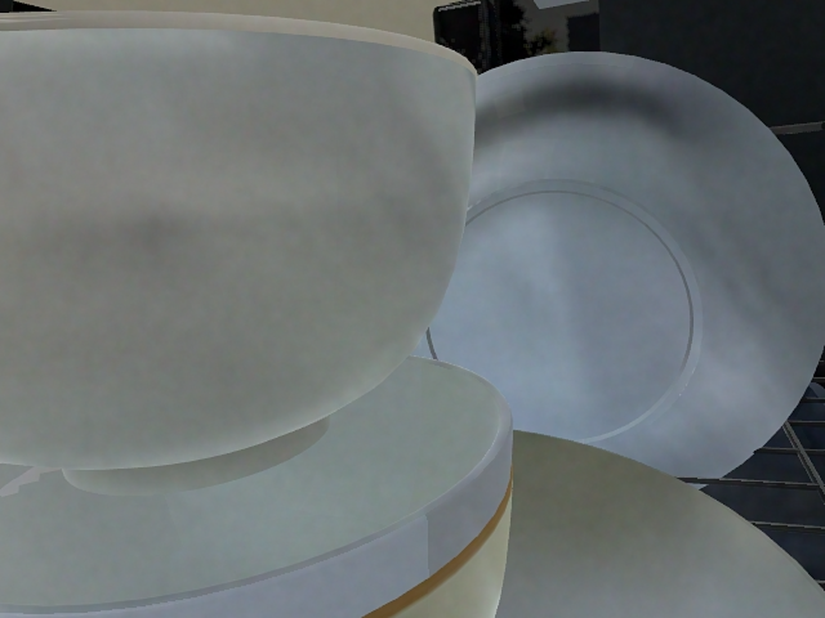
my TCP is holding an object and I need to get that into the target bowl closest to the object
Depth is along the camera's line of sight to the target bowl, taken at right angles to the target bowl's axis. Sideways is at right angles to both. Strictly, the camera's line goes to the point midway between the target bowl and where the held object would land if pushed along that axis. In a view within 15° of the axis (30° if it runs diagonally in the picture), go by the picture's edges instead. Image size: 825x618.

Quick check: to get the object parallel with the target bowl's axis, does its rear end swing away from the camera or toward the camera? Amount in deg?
1° toward
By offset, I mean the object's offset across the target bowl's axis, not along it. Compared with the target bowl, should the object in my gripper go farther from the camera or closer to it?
It should go farther from the camera.
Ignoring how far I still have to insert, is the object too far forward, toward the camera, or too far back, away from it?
It's too far forward.
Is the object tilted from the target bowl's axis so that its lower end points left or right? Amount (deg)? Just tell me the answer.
1° left
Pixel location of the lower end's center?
[204, 435]
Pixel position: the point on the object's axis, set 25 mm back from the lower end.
[185, 310]
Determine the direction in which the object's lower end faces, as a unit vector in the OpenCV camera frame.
[0.09, 0.98, 0.18]
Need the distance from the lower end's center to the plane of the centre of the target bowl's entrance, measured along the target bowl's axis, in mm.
2
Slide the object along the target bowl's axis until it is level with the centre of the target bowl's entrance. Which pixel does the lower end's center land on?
[206, 446]
